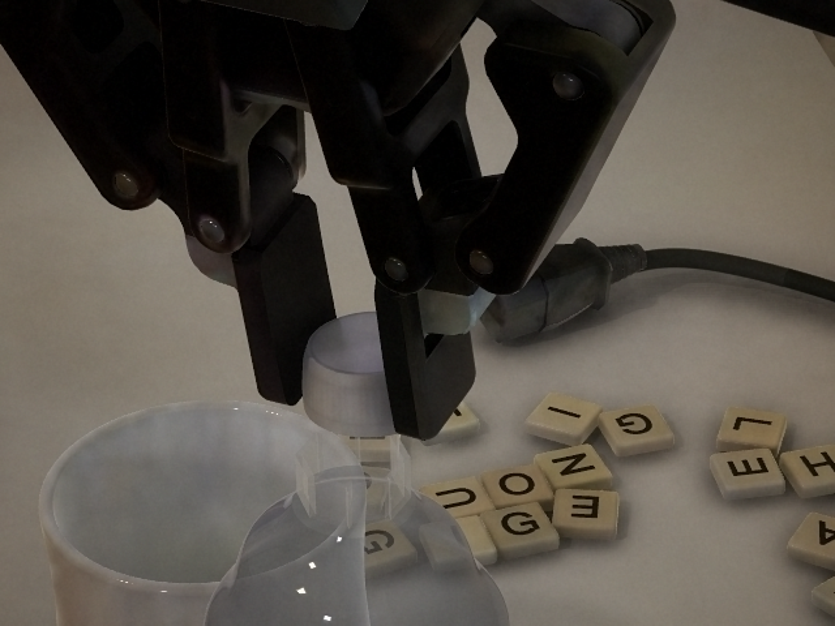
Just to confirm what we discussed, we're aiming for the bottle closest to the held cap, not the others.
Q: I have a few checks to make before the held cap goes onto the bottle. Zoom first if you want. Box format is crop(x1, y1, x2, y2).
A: crop(210, 260, 500, 550)
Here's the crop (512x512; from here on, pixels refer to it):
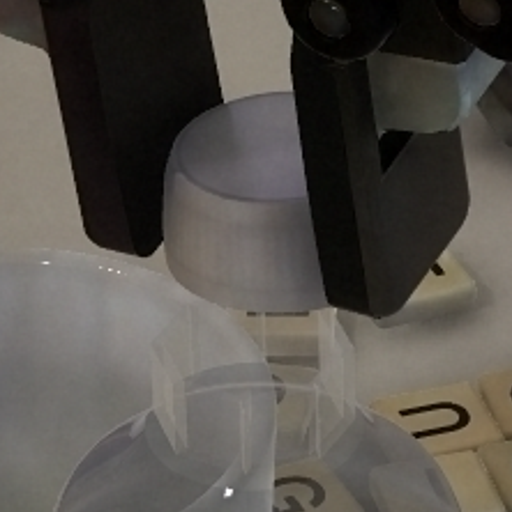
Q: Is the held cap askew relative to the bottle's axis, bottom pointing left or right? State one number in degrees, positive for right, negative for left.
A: +3
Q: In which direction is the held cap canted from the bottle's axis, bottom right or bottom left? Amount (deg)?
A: 3 degrees right
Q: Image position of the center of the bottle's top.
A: x=251, y=345
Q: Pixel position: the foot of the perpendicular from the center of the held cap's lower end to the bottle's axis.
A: x=249, y=276
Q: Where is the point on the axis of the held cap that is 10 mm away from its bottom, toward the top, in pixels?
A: x=284, y=169
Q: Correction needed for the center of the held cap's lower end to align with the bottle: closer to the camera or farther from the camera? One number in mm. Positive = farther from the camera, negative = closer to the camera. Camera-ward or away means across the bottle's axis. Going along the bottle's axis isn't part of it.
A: -5.9
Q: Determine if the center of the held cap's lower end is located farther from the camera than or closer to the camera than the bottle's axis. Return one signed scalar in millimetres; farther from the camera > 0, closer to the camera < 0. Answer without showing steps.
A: +5.9
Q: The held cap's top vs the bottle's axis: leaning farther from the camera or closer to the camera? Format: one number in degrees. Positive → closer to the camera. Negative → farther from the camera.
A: -2
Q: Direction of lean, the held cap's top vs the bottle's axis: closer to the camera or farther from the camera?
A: farther
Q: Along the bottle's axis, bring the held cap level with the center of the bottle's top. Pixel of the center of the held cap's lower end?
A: x=291, y=314
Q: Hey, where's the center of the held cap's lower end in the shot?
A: x=290, y=245
